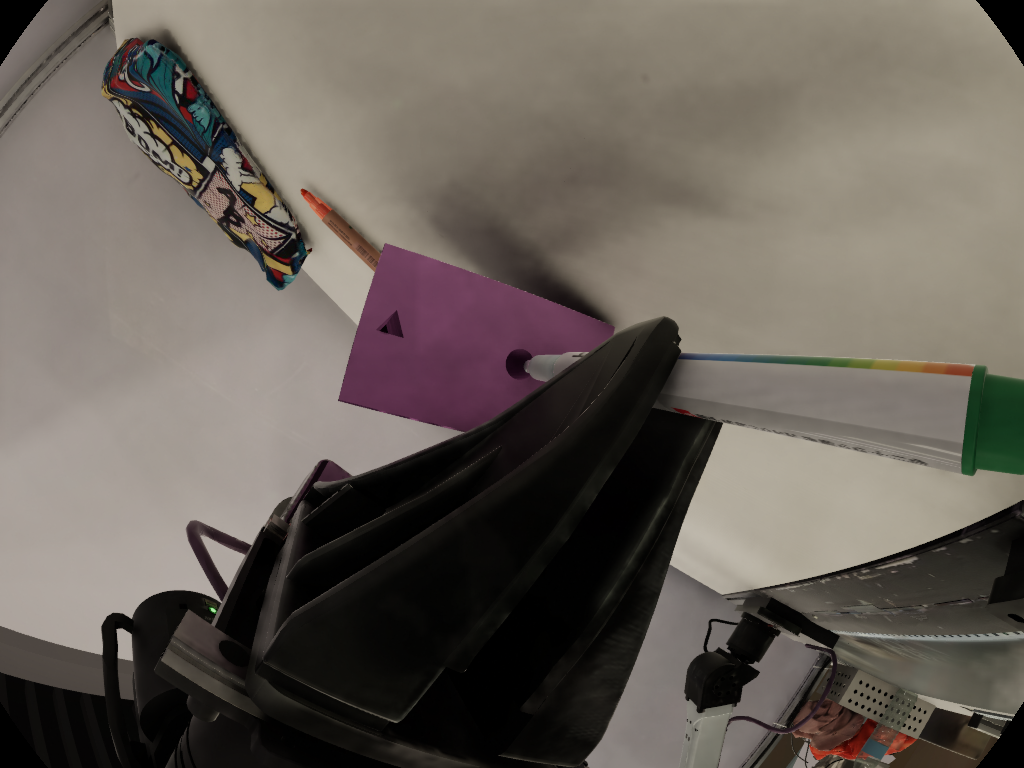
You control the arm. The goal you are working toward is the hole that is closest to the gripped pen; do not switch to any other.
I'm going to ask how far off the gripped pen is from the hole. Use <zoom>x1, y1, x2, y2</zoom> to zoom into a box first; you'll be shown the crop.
<zoom>490, 310, 600, 420</zoom>
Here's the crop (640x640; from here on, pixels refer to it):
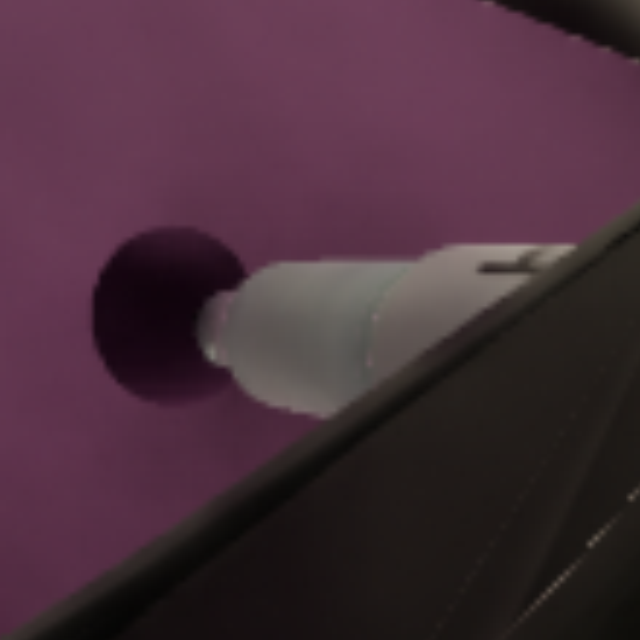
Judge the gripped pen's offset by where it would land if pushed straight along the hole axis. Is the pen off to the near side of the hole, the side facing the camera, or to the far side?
far
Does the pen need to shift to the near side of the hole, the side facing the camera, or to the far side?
near
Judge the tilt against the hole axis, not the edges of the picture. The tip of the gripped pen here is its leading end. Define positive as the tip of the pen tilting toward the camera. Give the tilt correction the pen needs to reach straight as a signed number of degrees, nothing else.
4
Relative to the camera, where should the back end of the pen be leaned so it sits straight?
Away from the camera
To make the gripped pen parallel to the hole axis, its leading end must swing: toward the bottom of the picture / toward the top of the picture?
down
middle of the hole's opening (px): (175, 315)
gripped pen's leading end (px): (207, 326)
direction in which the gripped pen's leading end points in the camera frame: [-0.33, -0.08, 0.94]
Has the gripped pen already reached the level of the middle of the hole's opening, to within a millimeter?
yes
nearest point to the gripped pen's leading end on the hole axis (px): (178, 315)
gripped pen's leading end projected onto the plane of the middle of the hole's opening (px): (204, 326)
